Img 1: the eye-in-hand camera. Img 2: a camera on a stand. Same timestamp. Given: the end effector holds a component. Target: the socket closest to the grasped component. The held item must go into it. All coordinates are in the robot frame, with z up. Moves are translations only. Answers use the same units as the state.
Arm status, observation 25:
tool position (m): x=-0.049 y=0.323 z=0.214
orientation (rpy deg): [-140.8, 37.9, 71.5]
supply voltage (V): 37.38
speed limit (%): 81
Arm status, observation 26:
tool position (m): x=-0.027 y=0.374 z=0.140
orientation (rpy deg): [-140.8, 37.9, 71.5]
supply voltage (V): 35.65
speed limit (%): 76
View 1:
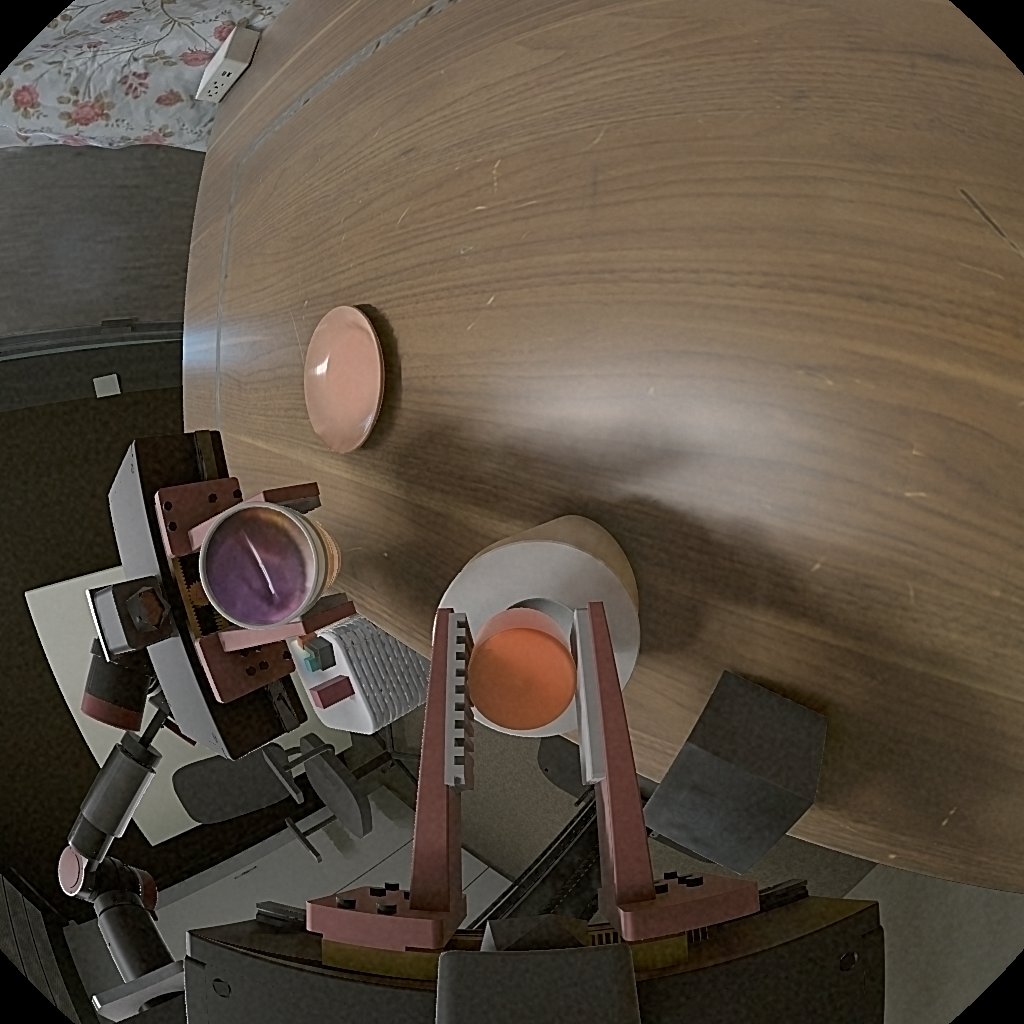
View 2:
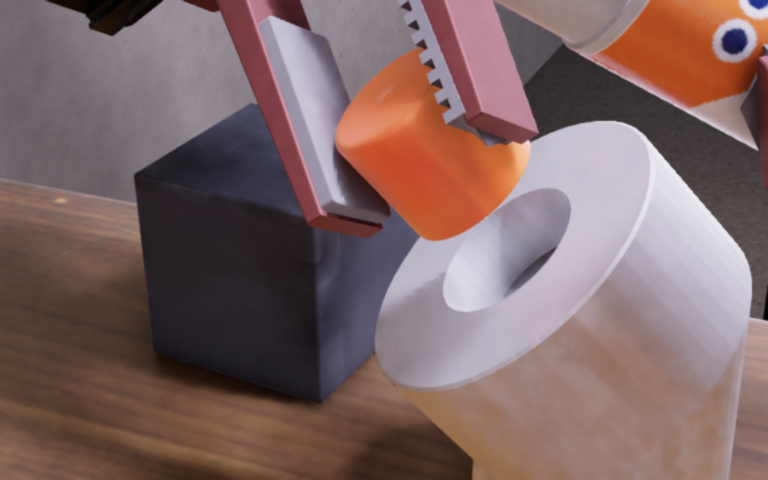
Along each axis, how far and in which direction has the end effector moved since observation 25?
x=0.022 y=0.051 z=-0.074
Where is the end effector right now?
x=-0.027 y=0.374 z=0.140
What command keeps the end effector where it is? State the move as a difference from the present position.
x=0.000 y=0.000 z=0.000
